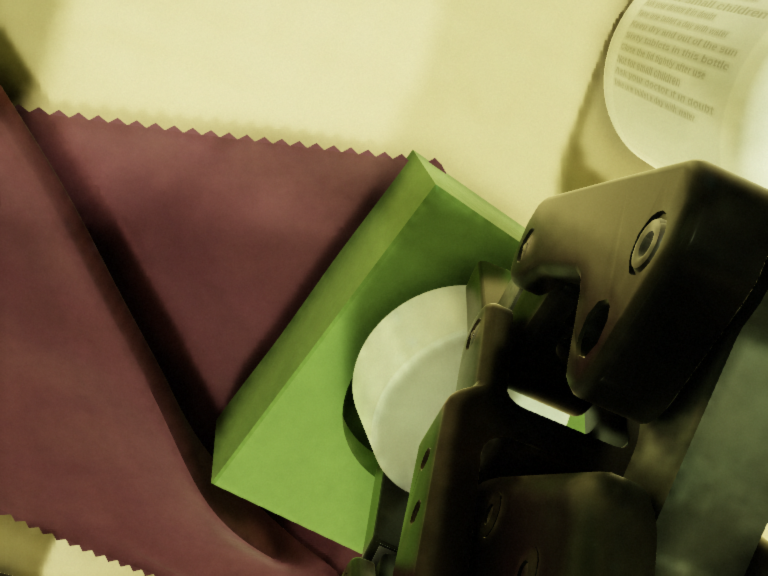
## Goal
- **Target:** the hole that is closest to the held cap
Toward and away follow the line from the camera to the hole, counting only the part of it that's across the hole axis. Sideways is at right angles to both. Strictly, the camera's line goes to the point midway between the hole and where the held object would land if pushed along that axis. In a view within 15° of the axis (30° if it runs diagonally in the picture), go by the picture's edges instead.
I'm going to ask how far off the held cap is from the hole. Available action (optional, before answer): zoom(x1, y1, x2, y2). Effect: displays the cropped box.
zoom(200, 116, 660, 576)
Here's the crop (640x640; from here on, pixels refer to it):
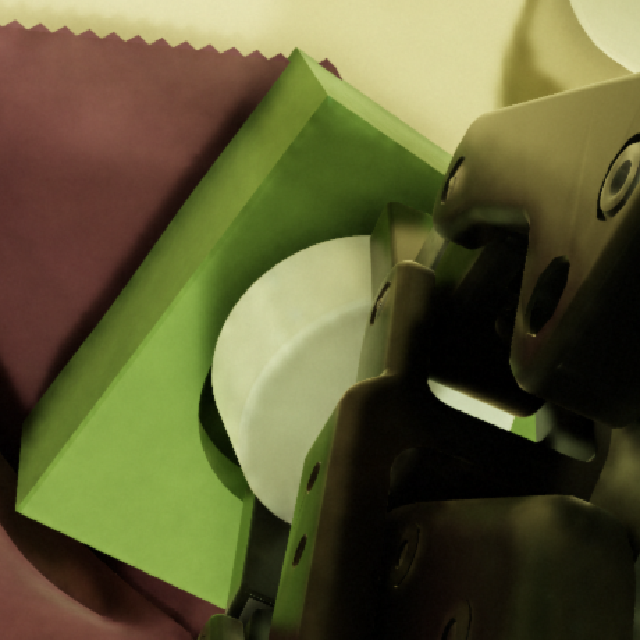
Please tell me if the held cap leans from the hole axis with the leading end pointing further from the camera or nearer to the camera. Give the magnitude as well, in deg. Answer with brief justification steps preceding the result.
If it were straight, the held cap would be seen about 33° from end-on
It's seen about 38° from end-on
Its back end leans 38 - 33 = 5° further from the camera, so its leading end points nearer to the camera
Answer: 5° nearer
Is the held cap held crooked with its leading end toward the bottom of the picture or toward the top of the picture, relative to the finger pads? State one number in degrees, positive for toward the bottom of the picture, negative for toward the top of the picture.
0
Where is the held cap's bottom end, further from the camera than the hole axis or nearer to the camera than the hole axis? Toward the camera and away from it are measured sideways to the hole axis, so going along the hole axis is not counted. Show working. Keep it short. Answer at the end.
Leading end at [345, 357], hole at [340, 409]
Gap along the axis ≈ 3.0 mm
Pushed straight in, it lands at [341, 348]
Its miss has a component of 57.0 px nearer to the camera
Scale that way ≈ 5.06 px/mm
Offset = 57.0 / 5.06 = 11.3 mm
Answer: Nearer
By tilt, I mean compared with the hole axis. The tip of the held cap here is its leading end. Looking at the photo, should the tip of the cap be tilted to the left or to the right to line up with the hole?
To the right.
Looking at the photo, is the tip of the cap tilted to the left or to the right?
To the left.
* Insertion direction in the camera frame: [-0.14, -0.41, 0.90]
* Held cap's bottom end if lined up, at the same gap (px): [343, 419]
